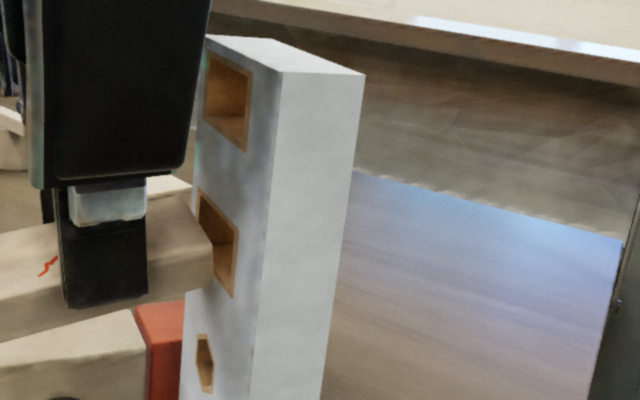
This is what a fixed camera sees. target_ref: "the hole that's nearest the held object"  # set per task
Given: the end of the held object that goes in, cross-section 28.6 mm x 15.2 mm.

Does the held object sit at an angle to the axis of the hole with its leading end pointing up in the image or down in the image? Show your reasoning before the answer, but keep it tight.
Leading end at (197, 238)
50 mm back along its center line: (24, 280)
If it were straight, that would be at (20, 250)
The difference has a component of 30.7 px down in the image
At about 3.65 px/mm, that's 30.7 / 3.65 = 8.4 mm
Its rear end leans asin(8.4 / 50) = 10° that way, so its leading end points up in the image
So: Up
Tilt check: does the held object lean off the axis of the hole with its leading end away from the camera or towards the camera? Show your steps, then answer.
If it were straight, the held object would be seen about 73° from end-on
It's seen about 76° from end-on
Its rear end leans 76 - 73 = 3° away from the camera, so its leading end points towards the camera
So: Towards
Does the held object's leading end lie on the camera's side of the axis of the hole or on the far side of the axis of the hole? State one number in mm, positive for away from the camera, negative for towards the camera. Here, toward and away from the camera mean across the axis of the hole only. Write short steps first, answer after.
Leading end at (197, 238), hole at (214, 239)
Gap along the axis ≈ 2.9 mm
Pushed straight in, it lands at (207, 237)
Its miss has a component of 7.0 px away from the camera
Scale that way ≈ 1.05 px/mm
Offset = 7.0 / 1.05 = 6.7 mm
So: 6.7
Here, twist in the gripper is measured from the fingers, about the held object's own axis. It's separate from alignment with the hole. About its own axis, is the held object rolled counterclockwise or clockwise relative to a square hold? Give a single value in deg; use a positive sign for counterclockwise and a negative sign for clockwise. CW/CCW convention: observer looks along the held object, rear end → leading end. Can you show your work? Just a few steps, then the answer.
Across its leading end, its midline runs from (196, 218) to (198, 257)
Square in the fingers, that would run from (195, 215) to (200, 259)
So it's rolled about 11° clockwise
So: -11
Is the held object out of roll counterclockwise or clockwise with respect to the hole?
Clockwise
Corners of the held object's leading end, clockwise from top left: (182, 193), (213, 245), (214, 285), (184, 231)
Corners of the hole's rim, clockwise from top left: (200, 194), (234, 231), (229, 289), (196, 245)
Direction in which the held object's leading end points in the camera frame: [0.89, -0.21, 0.41]
